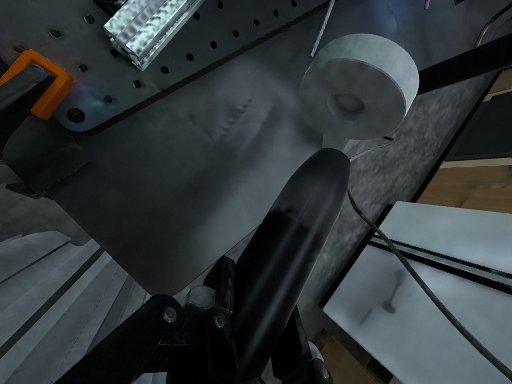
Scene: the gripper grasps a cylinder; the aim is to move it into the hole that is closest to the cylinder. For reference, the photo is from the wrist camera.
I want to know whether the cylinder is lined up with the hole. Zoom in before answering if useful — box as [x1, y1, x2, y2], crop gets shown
[210, 10, 470, 270]
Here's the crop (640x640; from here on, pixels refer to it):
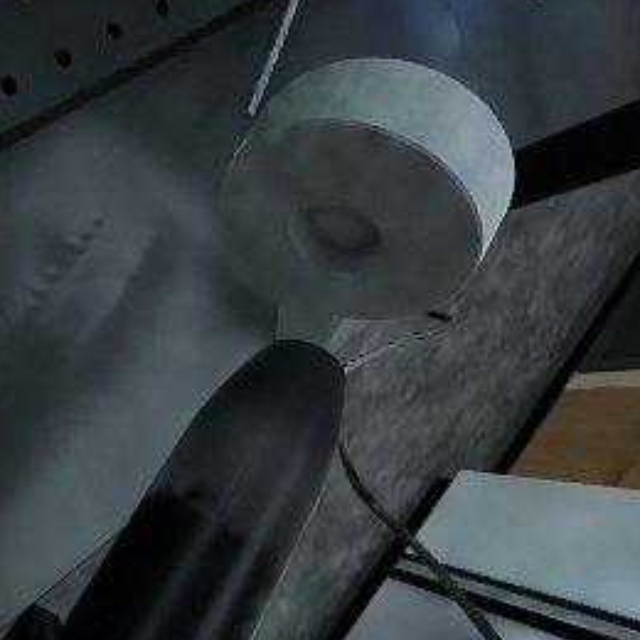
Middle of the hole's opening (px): (333, 239)
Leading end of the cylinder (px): (303, 366)
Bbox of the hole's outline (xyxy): [288, 201, 382, 272]
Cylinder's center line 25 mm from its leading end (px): (266, 432)
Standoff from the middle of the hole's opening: 51 mm
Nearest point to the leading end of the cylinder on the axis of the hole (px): (261, 363)
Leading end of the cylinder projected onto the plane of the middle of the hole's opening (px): (379, 231)
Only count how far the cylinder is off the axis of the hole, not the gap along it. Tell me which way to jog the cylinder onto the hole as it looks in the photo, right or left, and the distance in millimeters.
Left, 11 millimeters
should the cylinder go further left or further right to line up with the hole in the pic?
further left
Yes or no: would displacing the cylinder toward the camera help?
No
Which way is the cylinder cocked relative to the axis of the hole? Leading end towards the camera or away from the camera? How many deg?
Away, 10 degrees
